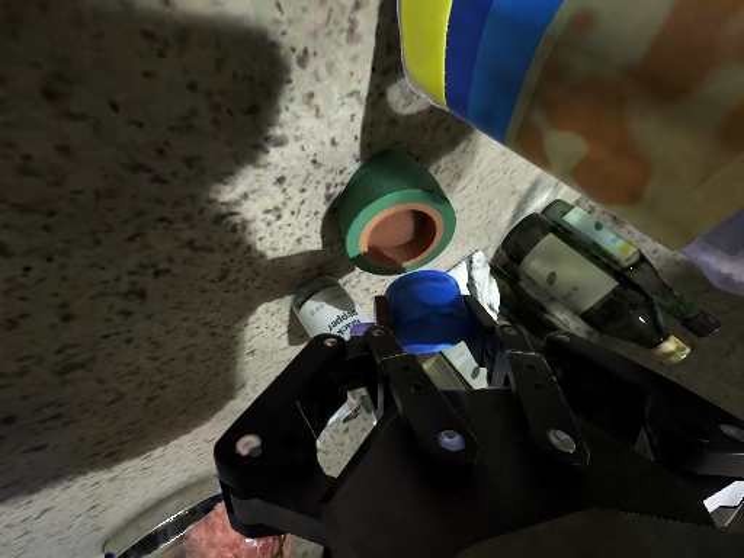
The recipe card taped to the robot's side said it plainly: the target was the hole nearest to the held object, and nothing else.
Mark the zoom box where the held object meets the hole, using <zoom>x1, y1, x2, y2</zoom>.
<zoom>310, 160, 520, 370</zoom>
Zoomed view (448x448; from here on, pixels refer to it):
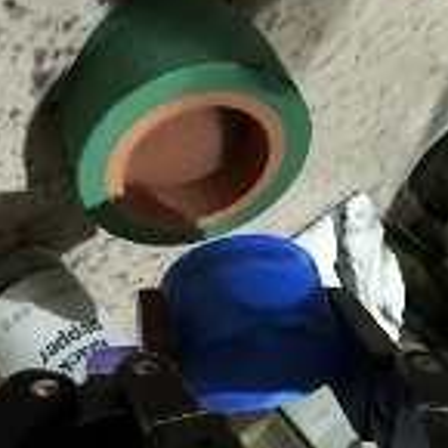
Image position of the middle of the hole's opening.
(196, 168)
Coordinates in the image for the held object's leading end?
(236, 283)
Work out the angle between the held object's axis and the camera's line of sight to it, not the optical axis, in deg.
55.7°
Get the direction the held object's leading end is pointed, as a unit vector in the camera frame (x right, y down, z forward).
[-0.06, -0.78, 0.62]
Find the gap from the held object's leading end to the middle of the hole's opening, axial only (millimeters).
33 mm
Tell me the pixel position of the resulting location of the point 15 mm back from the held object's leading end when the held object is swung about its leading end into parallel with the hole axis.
(255, 331)
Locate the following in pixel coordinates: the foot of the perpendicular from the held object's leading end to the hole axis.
(231, 259)
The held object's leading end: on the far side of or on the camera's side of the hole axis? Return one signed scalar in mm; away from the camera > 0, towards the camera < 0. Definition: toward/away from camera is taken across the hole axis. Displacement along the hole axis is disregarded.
11
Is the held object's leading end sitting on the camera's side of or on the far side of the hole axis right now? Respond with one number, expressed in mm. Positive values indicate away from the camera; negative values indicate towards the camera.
11
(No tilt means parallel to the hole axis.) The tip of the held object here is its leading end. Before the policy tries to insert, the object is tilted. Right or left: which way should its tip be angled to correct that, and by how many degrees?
Left, 8.1 degrees
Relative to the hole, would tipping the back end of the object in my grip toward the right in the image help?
Yes
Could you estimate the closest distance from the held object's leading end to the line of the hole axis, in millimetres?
11 mm
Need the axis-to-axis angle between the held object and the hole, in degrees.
8.3°
